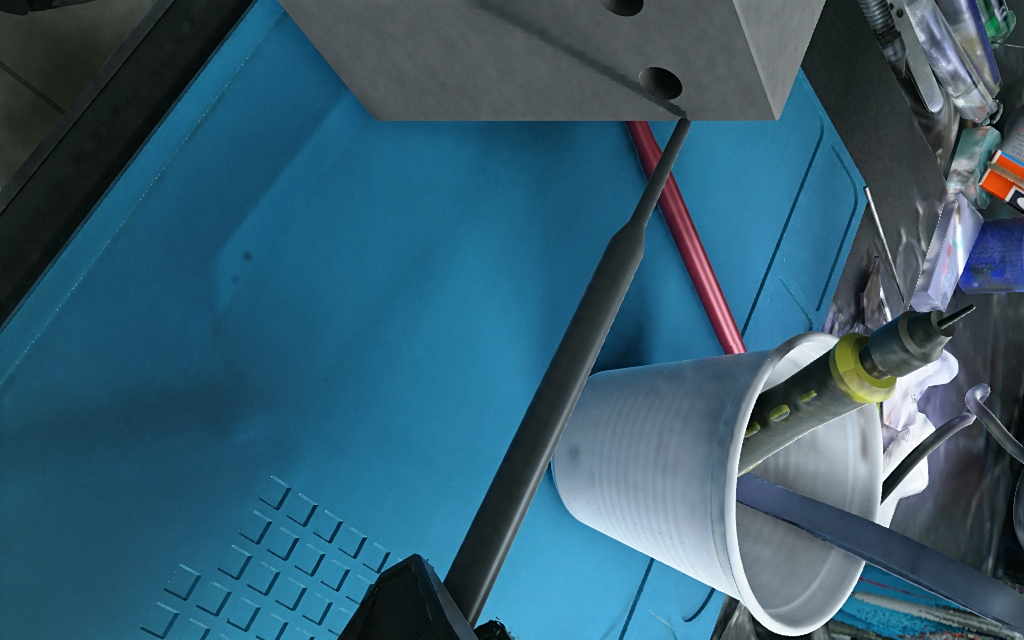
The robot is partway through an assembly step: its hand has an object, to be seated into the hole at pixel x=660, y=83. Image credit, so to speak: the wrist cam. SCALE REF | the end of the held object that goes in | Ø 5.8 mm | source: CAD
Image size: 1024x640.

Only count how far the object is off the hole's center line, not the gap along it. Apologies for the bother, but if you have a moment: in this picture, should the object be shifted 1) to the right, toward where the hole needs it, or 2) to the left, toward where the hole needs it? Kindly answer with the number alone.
2

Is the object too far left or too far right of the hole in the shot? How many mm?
Right, 7 mm

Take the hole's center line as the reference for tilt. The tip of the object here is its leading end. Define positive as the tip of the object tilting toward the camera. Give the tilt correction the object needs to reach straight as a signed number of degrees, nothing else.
14

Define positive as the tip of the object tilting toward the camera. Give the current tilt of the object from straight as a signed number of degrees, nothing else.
-14

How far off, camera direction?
5 mm too far from the camera.

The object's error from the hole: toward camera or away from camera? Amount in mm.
Away from camera, 5 mm.
